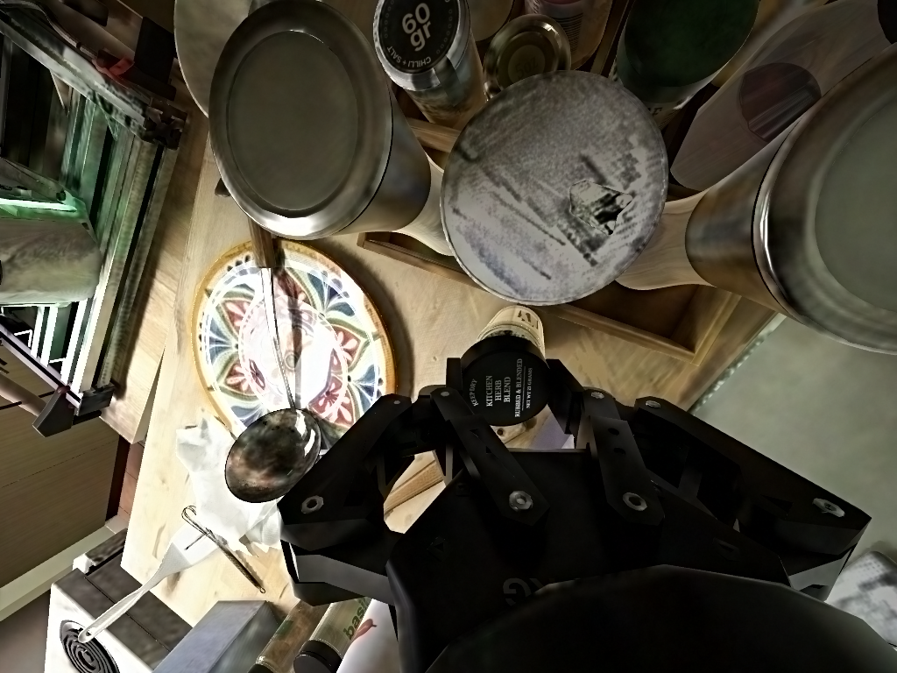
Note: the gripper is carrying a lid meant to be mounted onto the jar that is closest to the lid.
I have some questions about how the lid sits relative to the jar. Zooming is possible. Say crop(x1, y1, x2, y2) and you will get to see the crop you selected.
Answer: crop(420, 270, 580, 430)
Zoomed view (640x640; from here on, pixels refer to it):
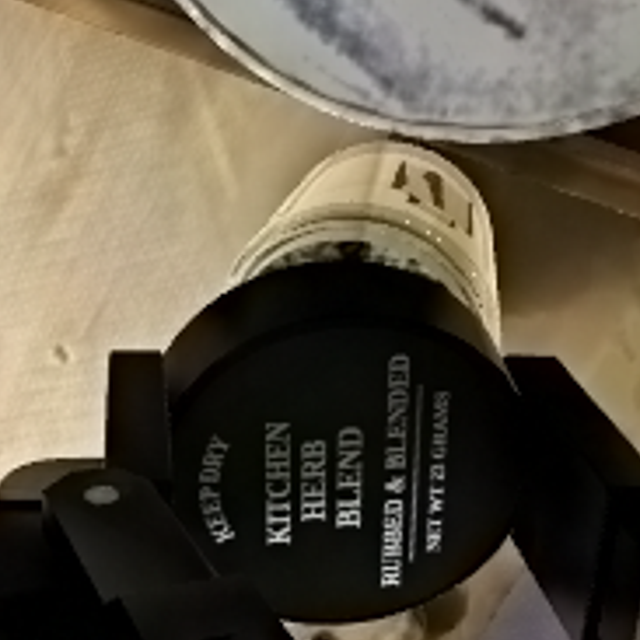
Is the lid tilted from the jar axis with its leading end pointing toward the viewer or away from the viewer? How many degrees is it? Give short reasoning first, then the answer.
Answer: Leading end at (325, 419)
10 mm back along its center line: (336, 463)
If it were straight, that would be at (316, 444)
The difference has a component of 12.7 px away from the viewer
At about 7.26 px/mm, that's 12.7 / 7.26 = 1.7 mm
Its tail end leans asin(1.7 / 10) = 10° that way, so its leading end points toward the viewer
Answer: 10 deg toward
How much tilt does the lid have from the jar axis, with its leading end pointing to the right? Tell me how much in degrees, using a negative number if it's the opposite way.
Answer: -18
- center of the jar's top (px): (344, 365)
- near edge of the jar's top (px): (388, 232)
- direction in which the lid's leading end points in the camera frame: [0.00, -0.46, 0.89]
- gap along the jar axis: 25.8 mm
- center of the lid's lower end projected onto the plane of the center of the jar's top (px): (343, 364)
